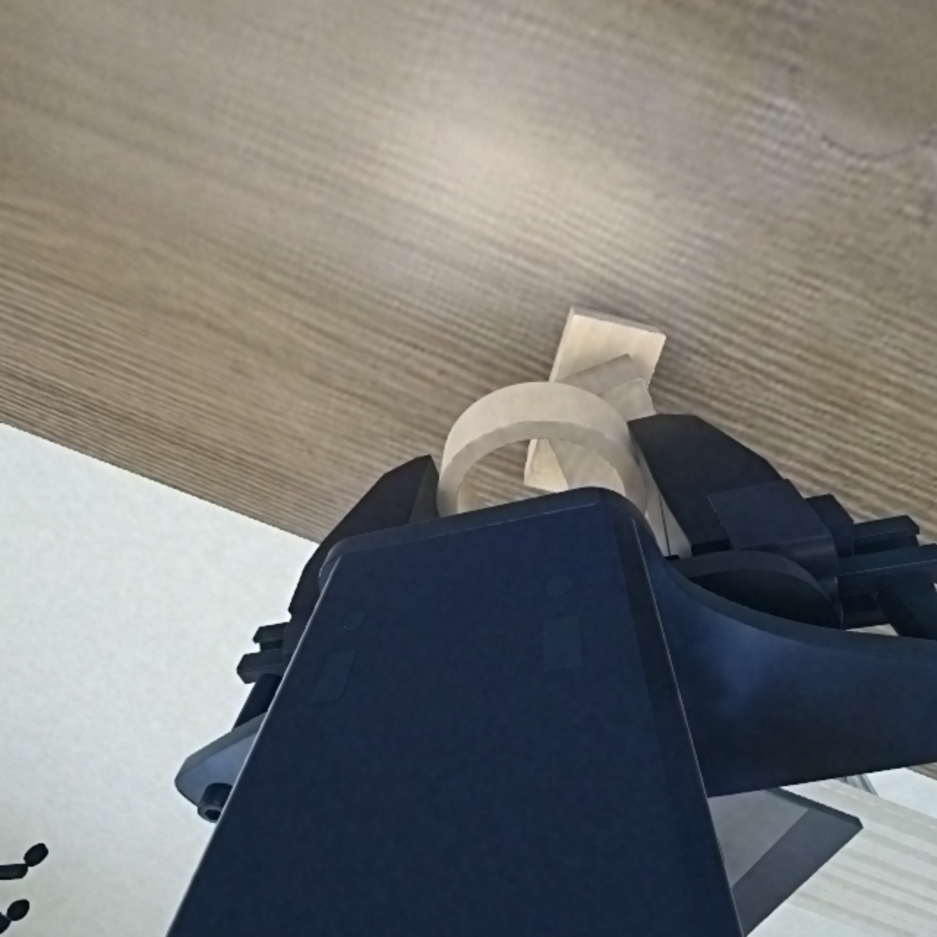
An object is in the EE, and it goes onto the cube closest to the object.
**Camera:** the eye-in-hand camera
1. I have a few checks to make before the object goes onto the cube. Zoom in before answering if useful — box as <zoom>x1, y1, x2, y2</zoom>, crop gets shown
<zoom>240, 150, 730, 640</zoom>
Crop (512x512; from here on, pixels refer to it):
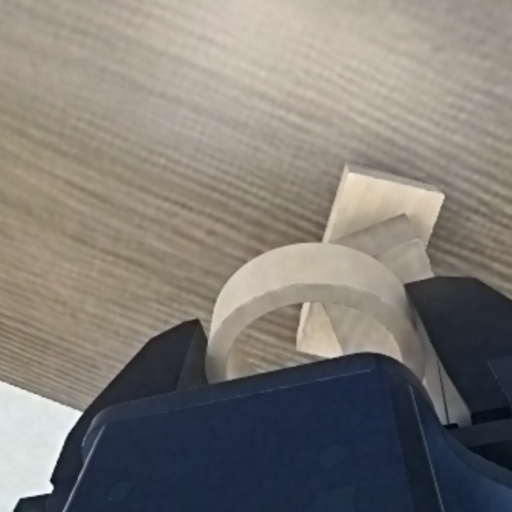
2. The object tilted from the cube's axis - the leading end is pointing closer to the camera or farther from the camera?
Closer
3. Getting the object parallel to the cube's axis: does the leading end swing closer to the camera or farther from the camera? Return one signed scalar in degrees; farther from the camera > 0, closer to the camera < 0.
13.5
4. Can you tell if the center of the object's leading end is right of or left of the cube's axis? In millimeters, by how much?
Left, 17.1 mm
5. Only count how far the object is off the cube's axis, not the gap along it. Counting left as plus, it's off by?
17.1 mm
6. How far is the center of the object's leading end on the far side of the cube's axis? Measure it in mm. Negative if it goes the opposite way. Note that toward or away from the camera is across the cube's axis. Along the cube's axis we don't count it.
-9.0
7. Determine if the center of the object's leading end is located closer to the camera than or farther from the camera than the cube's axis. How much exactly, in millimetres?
Closer, 9.0 mm
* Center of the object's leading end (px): (310, 328)
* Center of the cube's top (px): (383, 307)
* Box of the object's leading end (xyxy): [213, 241, 411, 399]
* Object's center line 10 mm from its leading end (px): (312, 357)
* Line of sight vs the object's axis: 35.8°
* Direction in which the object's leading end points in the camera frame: [0.06, -0.59, 0.80]
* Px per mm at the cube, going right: 3.9
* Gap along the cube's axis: 31.2 mm
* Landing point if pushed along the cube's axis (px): (313, 282)
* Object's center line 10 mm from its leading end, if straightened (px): (309, 347)
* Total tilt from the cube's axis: 13.6°
